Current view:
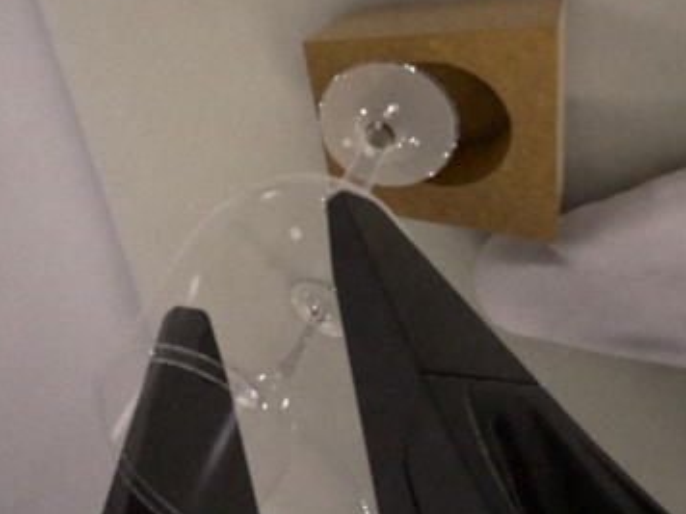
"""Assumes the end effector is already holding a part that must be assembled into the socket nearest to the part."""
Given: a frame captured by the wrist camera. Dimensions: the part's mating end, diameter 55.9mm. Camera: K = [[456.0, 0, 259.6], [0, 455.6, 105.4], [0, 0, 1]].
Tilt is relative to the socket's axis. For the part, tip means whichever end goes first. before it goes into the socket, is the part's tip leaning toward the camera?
no

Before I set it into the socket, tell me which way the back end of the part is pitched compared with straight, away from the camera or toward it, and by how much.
Toward the camera by 8°

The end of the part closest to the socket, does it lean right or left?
It leans left.

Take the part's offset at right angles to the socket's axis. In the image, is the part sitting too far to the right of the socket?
No
